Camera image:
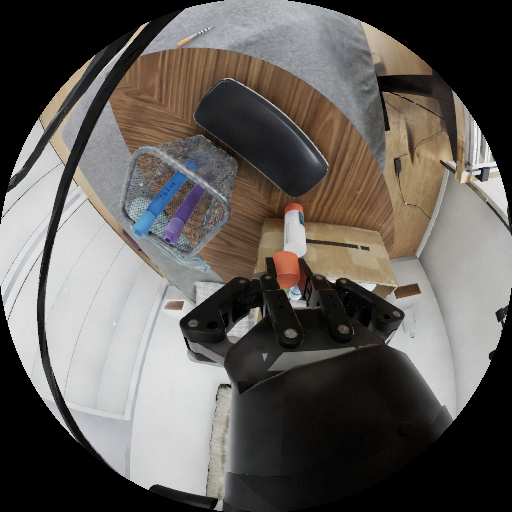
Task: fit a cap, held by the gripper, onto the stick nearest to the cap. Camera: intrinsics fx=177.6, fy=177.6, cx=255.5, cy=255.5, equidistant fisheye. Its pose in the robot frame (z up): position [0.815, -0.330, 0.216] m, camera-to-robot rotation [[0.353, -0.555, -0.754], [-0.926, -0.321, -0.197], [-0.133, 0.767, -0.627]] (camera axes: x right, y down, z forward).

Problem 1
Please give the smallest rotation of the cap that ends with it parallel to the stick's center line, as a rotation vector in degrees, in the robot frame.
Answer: [-5, -3, 0]
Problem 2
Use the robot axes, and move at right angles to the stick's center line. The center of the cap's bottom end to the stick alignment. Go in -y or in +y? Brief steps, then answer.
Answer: Move right ≈ 11.5 mm, along [0.48, -0.88, 0.00]
Move away from the camera ≈ 16.8 mm, along [-0.88, -0.48, 0.00]
y: 11.5 × -0.88 + 16.8 × -0.48 = -18.2 mm
=> -y
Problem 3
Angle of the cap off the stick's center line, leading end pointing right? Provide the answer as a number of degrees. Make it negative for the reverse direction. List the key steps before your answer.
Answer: Leading end at (284, 260)
20 mm back along its center line: (285, 277)
If it were straight, that would be at (283, 277)
The difference has a component of 2.3 px right
At about 1.1 px/mm, that's 2.3 / 1.1 = 2.1 mm
Its rear end leans asin(2.1 / 20) = 6° that way, so its leading end points left
=> -6
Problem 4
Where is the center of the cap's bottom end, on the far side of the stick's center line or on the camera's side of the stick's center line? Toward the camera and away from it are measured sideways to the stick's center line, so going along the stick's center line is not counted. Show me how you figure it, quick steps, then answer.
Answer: Leading end at (284, 260), stick at (295, 250)
Gap along the axis ≈ 27.6 mm
Pushed straight on, it lands at (284, 240)
Its miss has a component of 10.4 px towards the camera
Scale that way ≈ 0.62 px/mm
Offset = 10.4 / 0.62 = 16.8 mm
=> camera's side
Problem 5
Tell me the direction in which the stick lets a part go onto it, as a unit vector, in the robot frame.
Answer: [0.00, 0.00, -1.00]
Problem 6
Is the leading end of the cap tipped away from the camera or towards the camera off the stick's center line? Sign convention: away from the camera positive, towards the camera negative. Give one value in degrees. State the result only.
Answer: +1
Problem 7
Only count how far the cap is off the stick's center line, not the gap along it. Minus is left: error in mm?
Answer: -11.5 mm
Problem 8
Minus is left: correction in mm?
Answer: 11.5 mm
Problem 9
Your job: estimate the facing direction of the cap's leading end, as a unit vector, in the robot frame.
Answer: [-0.06, 0.09, -0.99]
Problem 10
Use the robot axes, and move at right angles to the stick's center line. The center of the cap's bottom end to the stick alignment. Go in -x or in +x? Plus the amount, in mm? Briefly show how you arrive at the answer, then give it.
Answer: Move right ≈ 11.5 mm, along [0.48, -0.88, 0.00]
Move away from the camera ≈ 16.8 mm, along [-0.88, -0.48, 0.00]
x: 11.5 × 0.48 + 16.8 × -0.88 = -9.3 mm
=> 9.3 mm -x
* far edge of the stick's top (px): (294, 258)
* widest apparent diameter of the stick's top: 23 px
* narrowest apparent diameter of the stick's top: 15 px
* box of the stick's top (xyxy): [283, 242, 306, 258]
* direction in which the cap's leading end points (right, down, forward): [0.03, -0.76, 0.65]
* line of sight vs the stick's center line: 48°
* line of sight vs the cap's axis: 51°
